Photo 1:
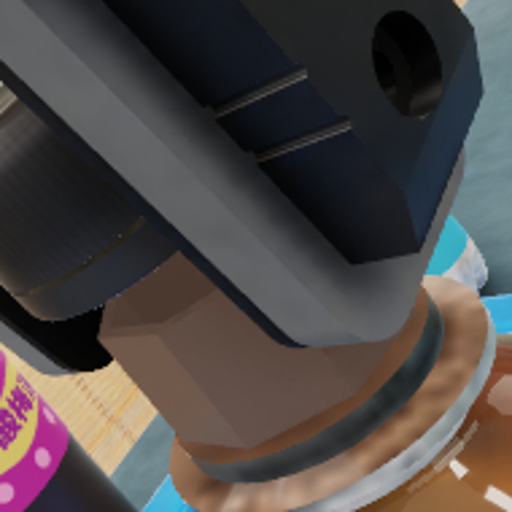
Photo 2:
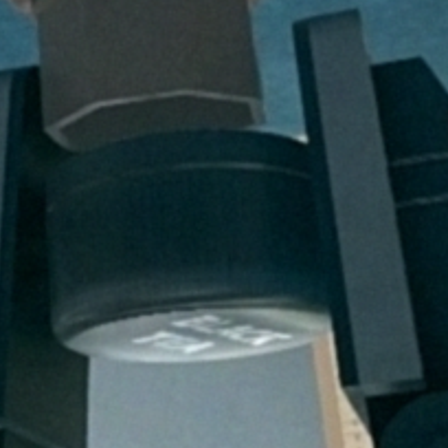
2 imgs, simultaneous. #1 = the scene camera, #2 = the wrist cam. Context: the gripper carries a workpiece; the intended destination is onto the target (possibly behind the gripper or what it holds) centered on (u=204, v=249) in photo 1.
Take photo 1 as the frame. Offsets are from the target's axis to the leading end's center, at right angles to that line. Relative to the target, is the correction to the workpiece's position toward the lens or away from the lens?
Toward the lens

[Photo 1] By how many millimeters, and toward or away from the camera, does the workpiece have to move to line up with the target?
2.3 mm toward the camera.

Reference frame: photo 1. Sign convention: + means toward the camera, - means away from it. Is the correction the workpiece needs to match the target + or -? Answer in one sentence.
The correction is +.

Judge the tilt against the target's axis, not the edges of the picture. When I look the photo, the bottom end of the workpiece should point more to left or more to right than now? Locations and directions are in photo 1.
left

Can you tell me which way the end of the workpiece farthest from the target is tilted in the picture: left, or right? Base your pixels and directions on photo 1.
Left

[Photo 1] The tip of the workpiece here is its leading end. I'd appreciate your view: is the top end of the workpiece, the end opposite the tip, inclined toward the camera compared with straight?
Yes

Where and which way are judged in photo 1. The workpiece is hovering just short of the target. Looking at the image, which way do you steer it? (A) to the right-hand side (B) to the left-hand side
A

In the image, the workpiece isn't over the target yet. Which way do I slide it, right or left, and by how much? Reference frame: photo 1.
Right, 1.0 mm

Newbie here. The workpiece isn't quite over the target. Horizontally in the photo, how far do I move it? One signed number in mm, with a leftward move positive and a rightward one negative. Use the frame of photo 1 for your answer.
-1.0 mm
